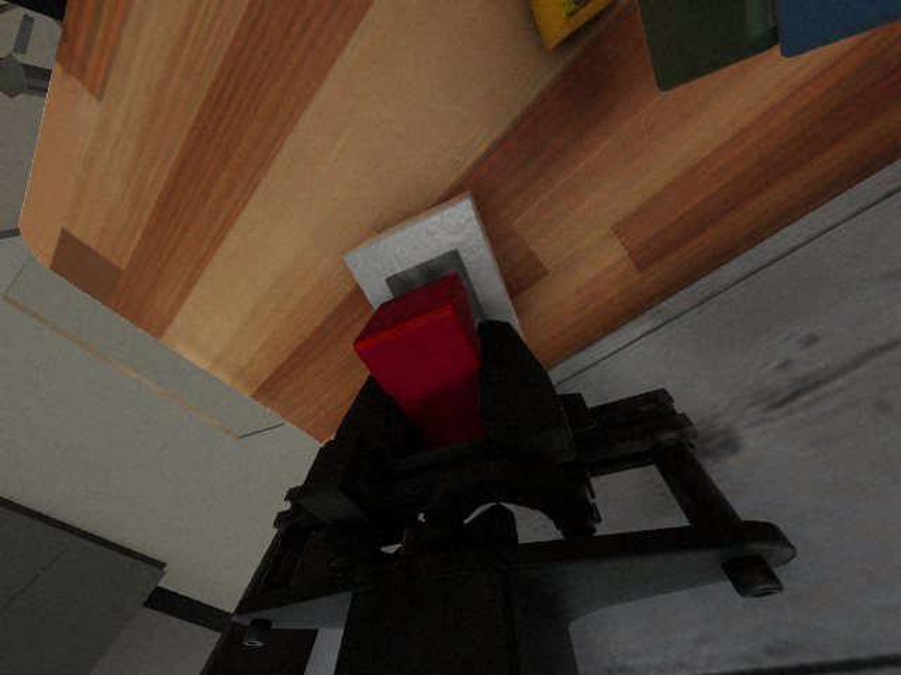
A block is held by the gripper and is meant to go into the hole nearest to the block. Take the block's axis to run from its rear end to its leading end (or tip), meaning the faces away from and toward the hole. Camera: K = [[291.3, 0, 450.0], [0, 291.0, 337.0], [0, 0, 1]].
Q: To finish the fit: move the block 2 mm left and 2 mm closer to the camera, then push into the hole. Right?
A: Yes. It's already straight, so go ahead.
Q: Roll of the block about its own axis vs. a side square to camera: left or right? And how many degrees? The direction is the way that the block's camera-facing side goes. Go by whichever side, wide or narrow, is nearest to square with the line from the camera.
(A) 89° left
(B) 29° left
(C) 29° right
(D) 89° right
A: B
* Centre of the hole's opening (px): (451, 329)
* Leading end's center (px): (453, 353)
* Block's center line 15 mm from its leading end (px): (451, 377)
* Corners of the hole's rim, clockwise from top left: (383, 279), (456, 247), (508, 372), (446, 391)
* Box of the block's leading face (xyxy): [380, 269, 515, 415]
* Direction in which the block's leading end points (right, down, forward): [0.06, -0.50, 0.86]
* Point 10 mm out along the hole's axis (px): (449, 341)
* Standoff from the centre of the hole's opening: 14 mm
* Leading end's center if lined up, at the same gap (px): (448, 347)
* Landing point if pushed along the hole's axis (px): (455, 335)
